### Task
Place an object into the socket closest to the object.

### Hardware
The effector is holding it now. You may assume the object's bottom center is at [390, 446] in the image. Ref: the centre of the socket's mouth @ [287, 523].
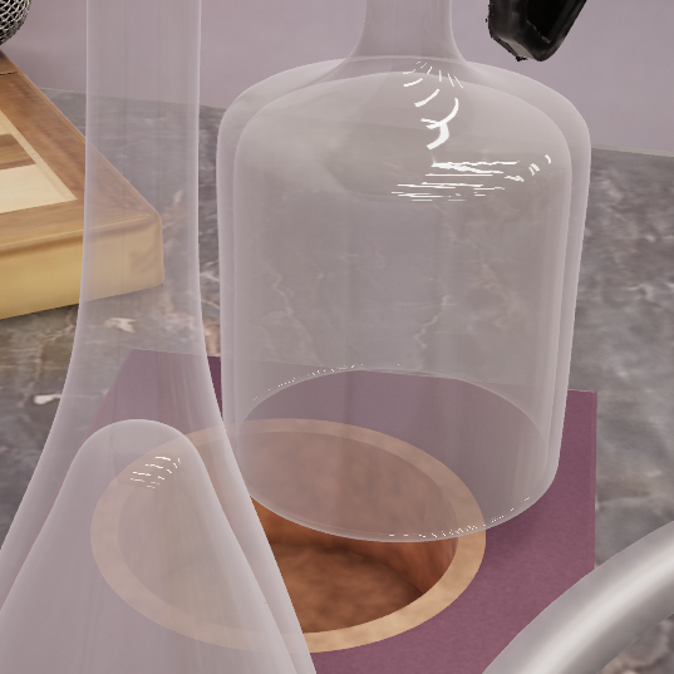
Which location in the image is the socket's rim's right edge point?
[458, 528]
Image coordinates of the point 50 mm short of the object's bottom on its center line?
[399, 221]
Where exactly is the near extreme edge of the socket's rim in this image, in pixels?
[279, 633]
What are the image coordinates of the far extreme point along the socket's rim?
[294, 431]
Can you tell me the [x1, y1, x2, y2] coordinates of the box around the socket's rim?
[117, 431, 457, 633]
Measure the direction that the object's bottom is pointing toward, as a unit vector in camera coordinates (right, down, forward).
[0.00, 0.86, 0.51]
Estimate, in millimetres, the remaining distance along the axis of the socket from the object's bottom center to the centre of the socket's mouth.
14 mm
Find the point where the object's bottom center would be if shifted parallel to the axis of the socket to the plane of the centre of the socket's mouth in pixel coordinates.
[387, 501]
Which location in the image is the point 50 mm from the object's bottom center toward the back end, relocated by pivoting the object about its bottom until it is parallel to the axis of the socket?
[401, 223]
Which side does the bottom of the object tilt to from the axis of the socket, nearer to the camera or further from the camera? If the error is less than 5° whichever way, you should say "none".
none
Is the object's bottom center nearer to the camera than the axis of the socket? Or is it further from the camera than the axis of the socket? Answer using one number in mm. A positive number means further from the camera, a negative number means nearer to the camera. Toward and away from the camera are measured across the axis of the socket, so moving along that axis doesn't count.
9
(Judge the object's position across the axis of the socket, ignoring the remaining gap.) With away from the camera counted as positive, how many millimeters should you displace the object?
-9 mm
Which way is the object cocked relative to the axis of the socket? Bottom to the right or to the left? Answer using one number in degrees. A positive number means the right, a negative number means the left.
0
